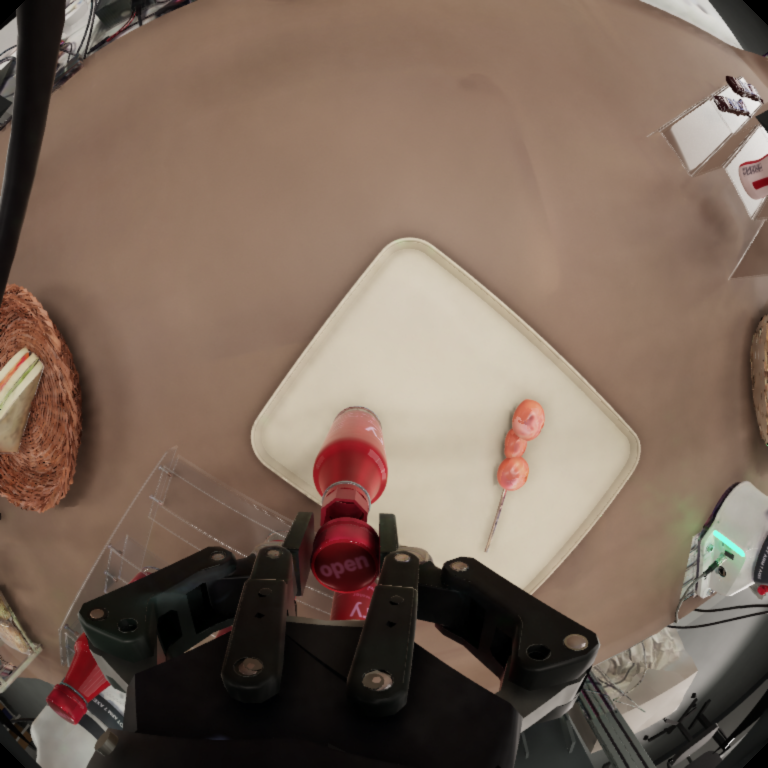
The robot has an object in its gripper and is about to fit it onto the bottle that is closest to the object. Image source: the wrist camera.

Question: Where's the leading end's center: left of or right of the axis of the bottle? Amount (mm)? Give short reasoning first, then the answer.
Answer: Leading end at (347,546), bottle at (343,519)
Gap along the axis ≈ 19.7 mm
Pushed straight on, it lands at (349,525)
Its miss has a component of 6.4 px right
Scale that way ≈ 2.07 px/mm
Offset = 6.4 / 2.07 = 3.1 mm
=> 3.1 mm right
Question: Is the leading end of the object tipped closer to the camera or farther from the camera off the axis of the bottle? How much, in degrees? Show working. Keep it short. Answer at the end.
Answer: Leading end at (347,546)
10 mm back along its center line: (345,558)
If it were straight, that would be at (345,558)
The difference has a component of 0.3 px closer to the camera
At about 1.95 px/mm, that's 0.3 / 1.95 = 0.2 mm
Its rear end leans asin(0.2 / 10) = 1° that way, so its leading end points farther from the camera
=> 1° farther
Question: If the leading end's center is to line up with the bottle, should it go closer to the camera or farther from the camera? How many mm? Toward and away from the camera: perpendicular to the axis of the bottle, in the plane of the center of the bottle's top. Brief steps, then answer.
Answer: Leading end at (347,546), bottle at (343,519)
Gap along the axis ≈ 19.7 mm
Pushed straight on, it lands at (349,525)
Its miss has a component of 5.2 px farther from the camera
Scale that way ≈ 1.78 px/mm
Offset = 5.2 / 1.78 = 2.9 mm
=> 2.9 mm closer
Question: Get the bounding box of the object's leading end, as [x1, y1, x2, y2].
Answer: [314, 517, 380, 572]
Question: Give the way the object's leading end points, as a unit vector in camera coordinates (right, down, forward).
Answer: [-0.04, -0.09, 1.00]
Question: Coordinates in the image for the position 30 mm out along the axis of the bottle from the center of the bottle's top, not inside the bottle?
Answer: (339,552)
